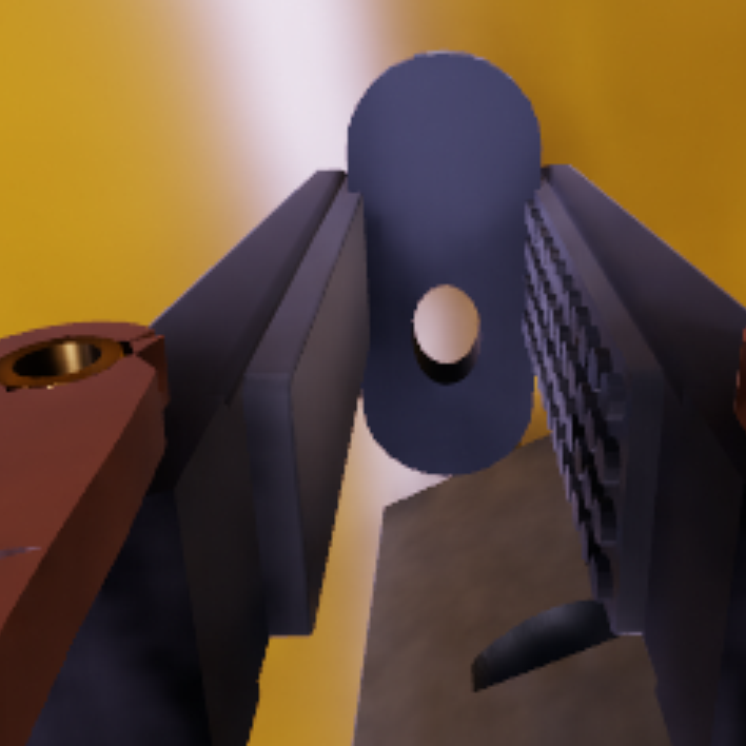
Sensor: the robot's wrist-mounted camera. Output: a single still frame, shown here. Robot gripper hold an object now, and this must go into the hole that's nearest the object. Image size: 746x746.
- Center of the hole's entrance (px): (549,635)
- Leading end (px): (448,464)
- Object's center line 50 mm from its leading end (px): (443,110)
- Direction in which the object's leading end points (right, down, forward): [0.02, 0.93, 0.36]
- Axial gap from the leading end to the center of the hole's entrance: 35.7 mm
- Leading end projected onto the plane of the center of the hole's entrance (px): (553,644)
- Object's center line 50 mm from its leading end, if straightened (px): (266,154)
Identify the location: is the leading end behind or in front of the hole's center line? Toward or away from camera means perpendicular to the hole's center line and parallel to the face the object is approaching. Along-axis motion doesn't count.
In front
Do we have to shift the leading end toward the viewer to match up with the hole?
No
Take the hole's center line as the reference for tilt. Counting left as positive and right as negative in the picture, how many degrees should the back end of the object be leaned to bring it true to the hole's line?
25°
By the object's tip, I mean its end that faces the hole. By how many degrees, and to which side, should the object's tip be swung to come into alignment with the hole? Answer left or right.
25 degrees, right
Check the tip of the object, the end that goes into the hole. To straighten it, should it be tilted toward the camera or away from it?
Toward the camera
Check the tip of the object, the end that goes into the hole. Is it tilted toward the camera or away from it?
Away from it
